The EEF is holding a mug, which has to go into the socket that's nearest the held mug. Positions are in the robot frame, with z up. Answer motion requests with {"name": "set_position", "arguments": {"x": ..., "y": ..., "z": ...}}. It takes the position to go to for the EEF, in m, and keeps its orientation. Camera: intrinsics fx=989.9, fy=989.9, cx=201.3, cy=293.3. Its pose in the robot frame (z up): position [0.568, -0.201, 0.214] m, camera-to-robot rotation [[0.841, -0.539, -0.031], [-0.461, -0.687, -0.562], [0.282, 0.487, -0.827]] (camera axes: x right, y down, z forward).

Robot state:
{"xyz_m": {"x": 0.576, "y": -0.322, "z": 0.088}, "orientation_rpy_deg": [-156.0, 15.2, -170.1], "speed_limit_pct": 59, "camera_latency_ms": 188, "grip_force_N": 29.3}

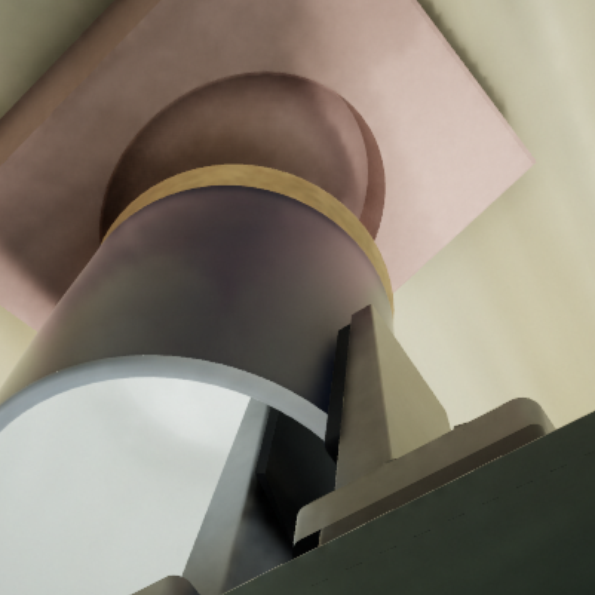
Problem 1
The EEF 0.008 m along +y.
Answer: {"name": "set_position", "arguments": {"x": 0.576, "y": -0.314, "z": 0.088}}
